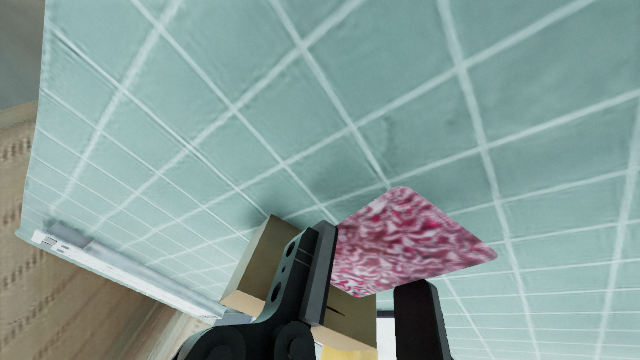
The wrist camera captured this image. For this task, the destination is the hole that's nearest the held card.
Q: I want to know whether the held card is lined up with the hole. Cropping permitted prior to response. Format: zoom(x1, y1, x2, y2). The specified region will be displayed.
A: zoom(220, 60, 520, 360)
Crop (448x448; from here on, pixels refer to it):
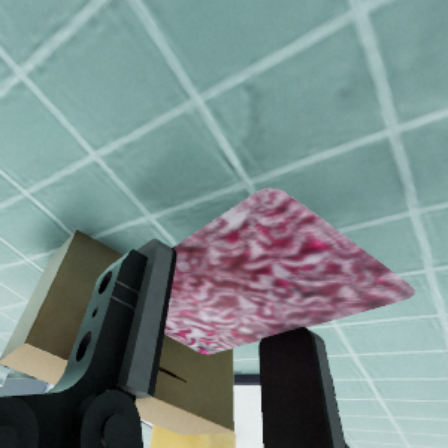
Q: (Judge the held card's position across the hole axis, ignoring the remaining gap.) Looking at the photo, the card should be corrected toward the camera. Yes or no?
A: No
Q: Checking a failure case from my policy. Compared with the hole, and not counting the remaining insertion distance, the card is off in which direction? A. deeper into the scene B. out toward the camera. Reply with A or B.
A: B
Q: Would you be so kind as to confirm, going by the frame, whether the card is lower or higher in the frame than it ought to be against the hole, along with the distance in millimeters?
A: Higher, 8 mm
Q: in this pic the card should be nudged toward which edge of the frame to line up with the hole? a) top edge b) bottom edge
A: b
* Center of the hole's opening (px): (136, 357)
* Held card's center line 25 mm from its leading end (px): (191, 312)
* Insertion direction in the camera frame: [-0.55, 0.55, 0.63]
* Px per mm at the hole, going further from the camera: 1.9
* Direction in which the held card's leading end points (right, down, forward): [-0.56, 0.54, 0.63]
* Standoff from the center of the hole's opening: 22 mm
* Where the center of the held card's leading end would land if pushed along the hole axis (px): (126, 340)
